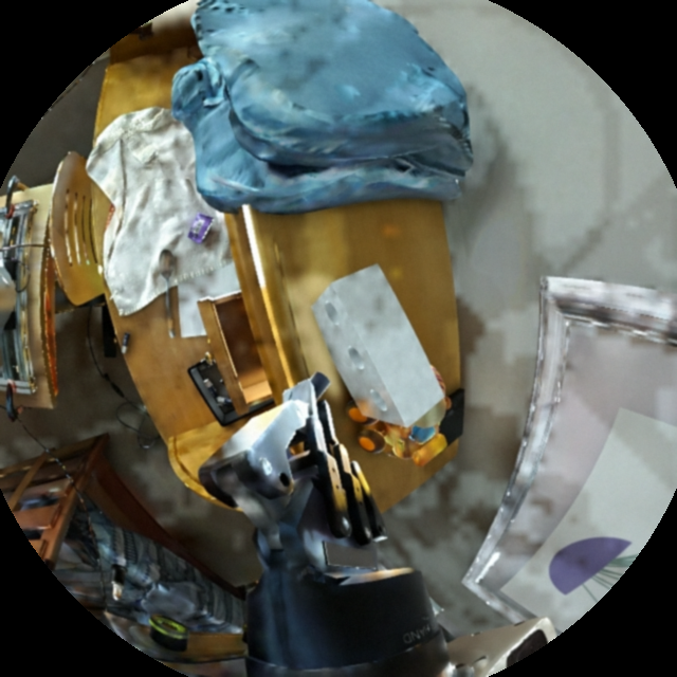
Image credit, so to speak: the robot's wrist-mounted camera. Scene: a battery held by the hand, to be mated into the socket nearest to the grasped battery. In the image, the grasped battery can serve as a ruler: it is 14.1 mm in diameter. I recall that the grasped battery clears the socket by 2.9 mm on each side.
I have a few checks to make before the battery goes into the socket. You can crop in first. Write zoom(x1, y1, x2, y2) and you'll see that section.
zoom(290, 310, 400, 420)
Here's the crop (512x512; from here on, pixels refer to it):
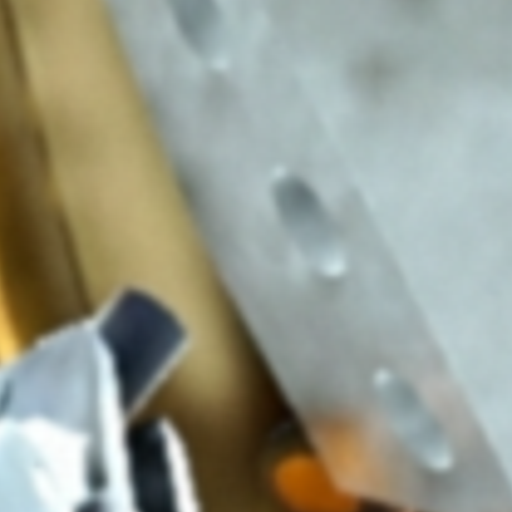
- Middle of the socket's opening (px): [306, 222]
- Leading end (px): [156, 314]
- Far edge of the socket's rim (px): [288, 233]
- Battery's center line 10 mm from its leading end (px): [119, 360]
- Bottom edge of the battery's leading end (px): [188, 342]
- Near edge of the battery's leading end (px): [168, 305]
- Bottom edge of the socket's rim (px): [337, 274]
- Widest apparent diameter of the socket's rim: 120 px
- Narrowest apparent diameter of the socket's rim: 45 px
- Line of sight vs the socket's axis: 68 deg
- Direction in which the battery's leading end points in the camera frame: [0.57, -0.68, 0.47]
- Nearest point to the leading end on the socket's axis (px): [160, 308]
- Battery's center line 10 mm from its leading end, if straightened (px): [104, 344]
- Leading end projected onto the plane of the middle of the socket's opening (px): [299, 230]
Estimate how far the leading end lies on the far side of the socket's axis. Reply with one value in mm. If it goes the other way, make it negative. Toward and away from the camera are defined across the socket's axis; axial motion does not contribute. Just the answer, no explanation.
5
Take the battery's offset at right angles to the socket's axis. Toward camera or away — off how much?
5 mm away from the camera.
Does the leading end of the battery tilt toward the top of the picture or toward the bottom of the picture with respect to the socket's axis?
Up
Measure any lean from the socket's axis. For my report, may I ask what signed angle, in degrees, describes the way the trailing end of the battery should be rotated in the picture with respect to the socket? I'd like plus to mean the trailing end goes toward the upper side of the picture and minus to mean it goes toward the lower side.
+20°
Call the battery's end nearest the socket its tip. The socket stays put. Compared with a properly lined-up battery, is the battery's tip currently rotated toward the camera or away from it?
The tip is rotated 7° away from the camera.
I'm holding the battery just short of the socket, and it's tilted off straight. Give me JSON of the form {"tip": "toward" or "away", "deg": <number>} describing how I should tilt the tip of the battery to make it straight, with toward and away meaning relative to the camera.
{"tip": "toward", "deg": 7}
